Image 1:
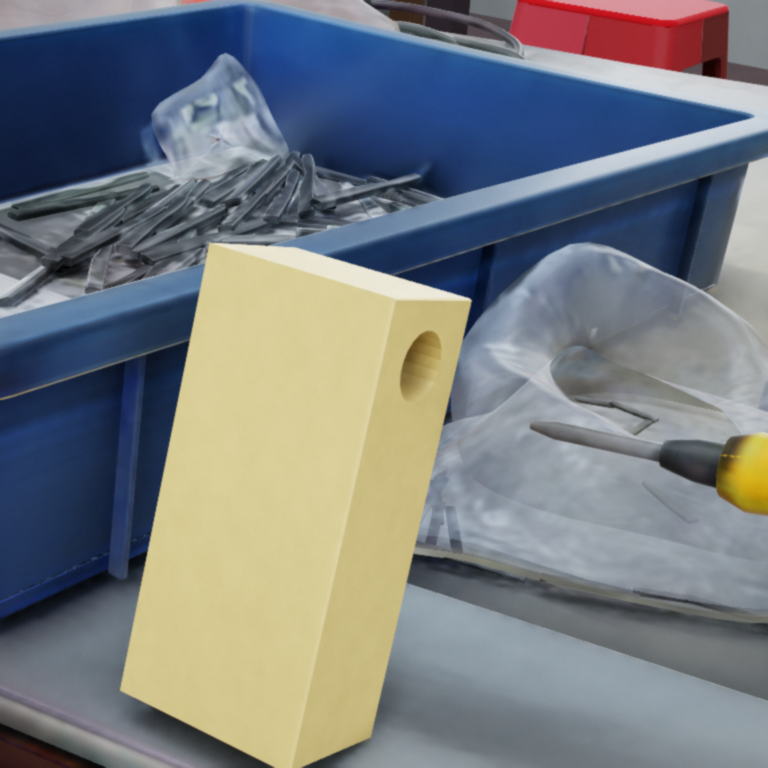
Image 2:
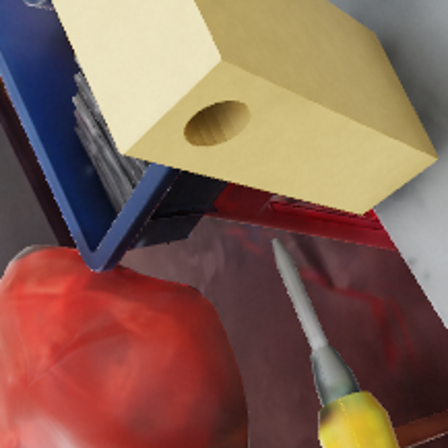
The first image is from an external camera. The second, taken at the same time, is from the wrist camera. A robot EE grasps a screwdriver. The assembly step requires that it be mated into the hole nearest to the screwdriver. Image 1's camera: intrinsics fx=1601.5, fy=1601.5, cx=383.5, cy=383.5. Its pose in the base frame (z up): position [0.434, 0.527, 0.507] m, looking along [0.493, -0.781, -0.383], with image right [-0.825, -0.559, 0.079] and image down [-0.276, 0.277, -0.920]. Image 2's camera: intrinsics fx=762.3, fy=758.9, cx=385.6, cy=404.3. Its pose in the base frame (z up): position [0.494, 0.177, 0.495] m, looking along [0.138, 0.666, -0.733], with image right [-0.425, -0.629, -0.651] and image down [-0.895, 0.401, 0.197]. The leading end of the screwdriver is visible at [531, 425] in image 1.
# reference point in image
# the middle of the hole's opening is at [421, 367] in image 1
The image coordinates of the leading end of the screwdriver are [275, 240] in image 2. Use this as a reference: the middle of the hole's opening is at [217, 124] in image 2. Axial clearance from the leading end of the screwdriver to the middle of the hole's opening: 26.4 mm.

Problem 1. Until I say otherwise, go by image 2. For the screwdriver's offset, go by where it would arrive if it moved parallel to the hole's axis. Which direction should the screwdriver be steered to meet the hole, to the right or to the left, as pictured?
It should be steered to the left.
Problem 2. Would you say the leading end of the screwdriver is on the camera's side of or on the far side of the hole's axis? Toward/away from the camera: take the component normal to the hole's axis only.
Far side
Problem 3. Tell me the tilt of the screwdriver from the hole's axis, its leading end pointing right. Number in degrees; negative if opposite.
+2
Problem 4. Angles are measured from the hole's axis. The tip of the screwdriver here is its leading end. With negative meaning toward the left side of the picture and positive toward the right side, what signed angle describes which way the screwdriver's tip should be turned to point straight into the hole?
-2°
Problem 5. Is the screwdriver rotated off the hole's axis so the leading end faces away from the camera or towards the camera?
Away
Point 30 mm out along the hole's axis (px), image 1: [557, 411]
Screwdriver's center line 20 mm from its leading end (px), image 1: [631, 446]
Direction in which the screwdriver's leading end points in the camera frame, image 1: [-0.85, -0.18, 0.50]
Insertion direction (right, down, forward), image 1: [-0.83, -0.28, 0.49]
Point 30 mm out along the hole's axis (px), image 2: [276, 250]
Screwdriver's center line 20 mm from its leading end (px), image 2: [310, 324]
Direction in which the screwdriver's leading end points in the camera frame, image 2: [-0.38, -0.89, 0.23]
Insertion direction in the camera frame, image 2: [-0.43, -0.89, 0.14]
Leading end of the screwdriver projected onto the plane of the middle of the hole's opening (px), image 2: [225, 132]
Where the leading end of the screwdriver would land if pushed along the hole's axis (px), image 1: [412, 386]
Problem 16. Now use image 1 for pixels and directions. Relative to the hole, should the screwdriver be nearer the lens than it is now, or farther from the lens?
Farther
